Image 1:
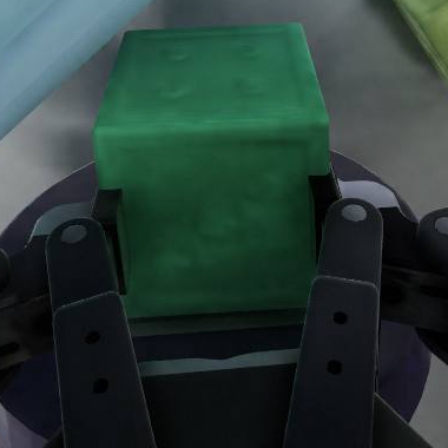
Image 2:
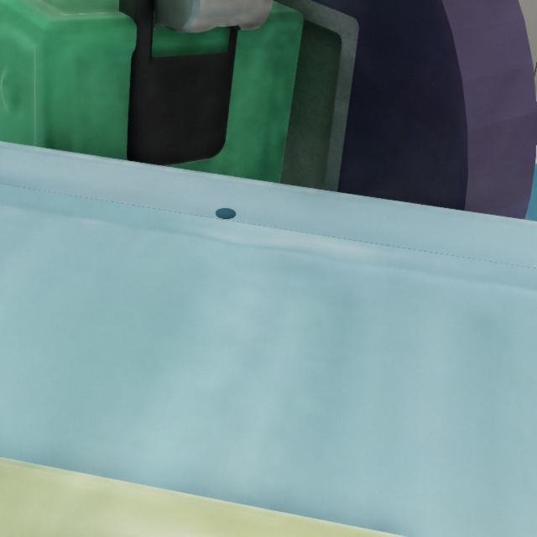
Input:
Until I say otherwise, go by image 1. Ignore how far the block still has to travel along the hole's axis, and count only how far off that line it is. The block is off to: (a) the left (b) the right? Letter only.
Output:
b

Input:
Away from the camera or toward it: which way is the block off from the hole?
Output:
toward

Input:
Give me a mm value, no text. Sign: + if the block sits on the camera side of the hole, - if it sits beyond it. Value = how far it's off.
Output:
4.2

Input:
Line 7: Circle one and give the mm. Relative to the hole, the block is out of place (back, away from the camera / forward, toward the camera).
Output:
Forward, toward the camera, 4.2 mm

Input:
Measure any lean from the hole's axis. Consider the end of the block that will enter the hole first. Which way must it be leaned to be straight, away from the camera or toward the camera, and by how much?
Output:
Toward the camera, 4°

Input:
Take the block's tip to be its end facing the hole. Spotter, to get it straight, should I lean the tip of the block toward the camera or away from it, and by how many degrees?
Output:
Toward the camera, 4°
